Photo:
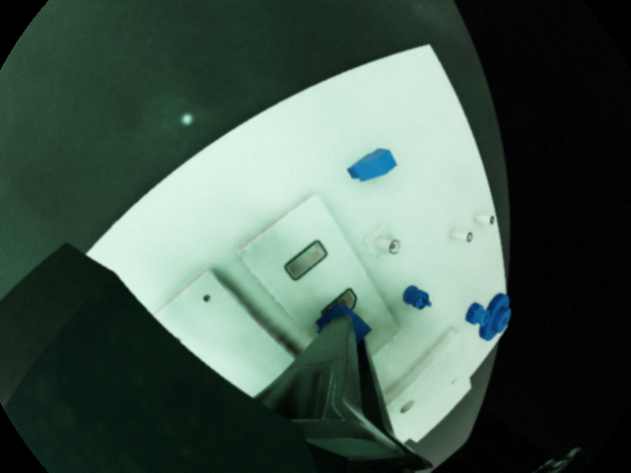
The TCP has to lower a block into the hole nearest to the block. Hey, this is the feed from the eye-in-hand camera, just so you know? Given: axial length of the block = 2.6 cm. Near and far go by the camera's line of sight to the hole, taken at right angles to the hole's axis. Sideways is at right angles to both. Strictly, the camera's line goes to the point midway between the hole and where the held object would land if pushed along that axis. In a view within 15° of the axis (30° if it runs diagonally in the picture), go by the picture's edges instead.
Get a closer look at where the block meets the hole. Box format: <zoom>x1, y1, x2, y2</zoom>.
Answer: <zoom>290, 250, 390, 350</zoom>
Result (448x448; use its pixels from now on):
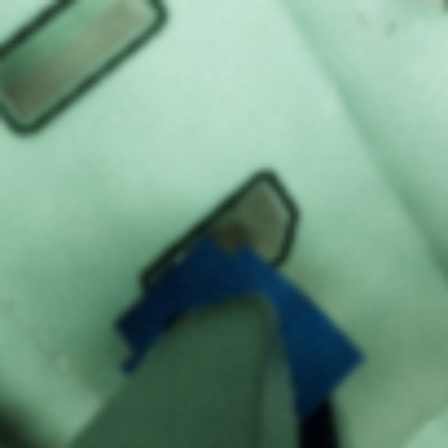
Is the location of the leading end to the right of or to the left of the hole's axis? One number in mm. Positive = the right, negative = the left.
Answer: -8
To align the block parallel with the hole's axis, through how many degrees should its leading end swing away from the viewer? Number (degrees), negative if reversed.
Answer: 0
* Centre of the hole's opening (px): (228, 256)
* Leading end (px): (176, 296)
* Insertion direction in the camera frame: [-0.37, -0.16, 0.91]
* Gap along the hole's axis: 0 mm
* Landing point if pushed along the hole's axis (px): (175, 295)
